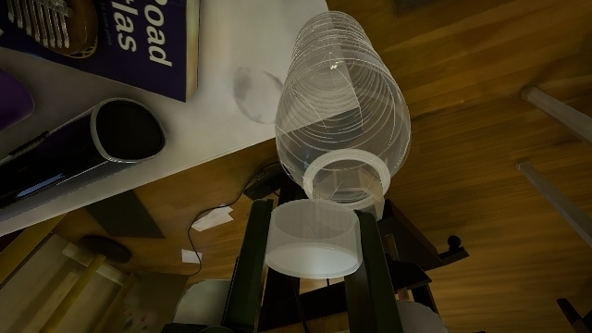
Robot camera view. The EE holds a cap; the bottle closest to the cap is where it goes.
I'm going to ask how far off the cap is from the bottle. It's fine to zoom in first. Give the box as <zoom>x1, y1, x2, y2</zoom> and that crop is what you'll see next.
<zoom>220, 73, 480, 333</zoom>
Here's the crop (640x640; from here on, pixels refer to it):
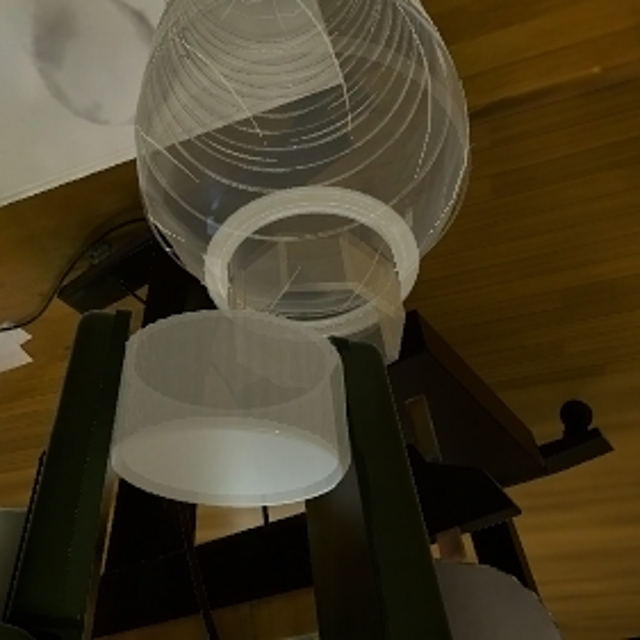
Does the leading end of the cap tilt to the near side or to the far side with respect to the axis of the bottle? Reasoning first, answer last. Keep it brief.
If it were straight, the cap would be seen about 54° from end-on
It's seen about 62° from end-on
Its rear end leans 62 - 54 = 8° to the far side, so its leading end points to the near side
Answer: near side
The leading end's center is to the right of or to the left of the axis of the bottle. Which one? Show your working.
Leading end at [229, 368], bottle at [317, 340]
Gap along the axis ≈ 4.7 mm
Pushed straight on, it lands at [229, 340]
Its miss has a component of 87.8 px left
Scale that way ≈ 7.36 px/mm
Offset = 87.8 / 7.36 = 11.9 mm
Answer: left
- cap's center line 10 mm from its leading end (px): [228, 443]
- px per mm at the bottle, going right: 7.5
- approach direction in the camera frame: [0.07, -0.65, 0.75]
